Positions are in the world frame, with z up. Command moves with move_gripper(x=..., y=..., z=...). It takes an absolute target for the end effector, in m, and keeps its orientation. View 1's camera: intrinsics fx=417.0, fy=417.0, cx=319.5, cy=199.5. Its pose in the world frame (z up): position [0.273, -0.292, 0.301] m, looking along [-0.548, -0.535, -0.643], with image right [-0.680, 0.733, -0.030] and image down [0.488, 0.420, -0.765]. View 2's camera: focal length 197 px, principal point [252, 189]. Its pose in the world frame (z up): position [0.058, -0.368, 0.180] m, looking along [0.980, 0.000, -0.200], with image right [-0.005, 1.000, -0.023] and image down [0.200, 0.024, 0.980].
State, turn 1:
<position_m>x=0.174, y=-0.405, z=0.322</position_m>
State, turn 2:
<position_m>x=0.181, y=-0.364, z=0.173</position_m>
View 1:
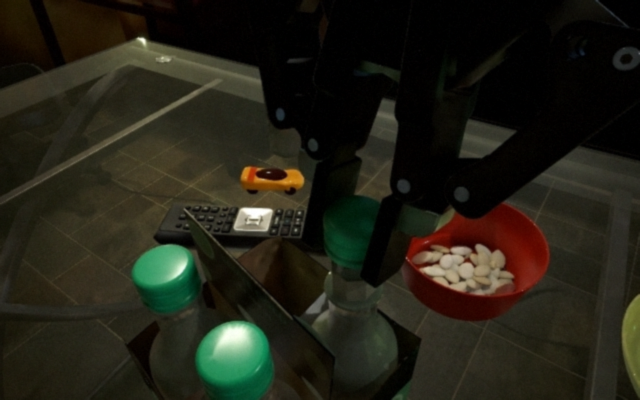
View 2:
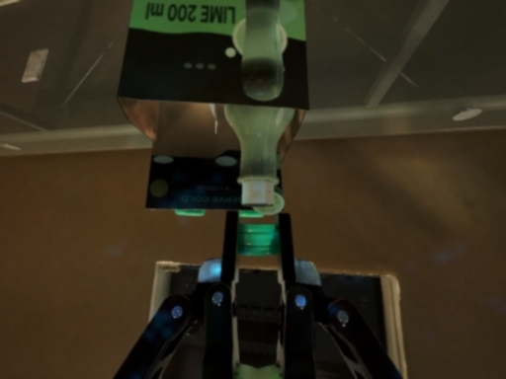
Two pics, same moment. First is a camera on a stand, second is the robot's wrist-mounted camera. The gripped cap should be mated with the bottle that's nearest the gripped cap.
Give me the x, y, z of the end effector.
x=0.181, y=-0.364, z=0.173
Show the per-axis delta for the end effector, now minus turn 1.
x=0.007, y=0.041, z=-0.149
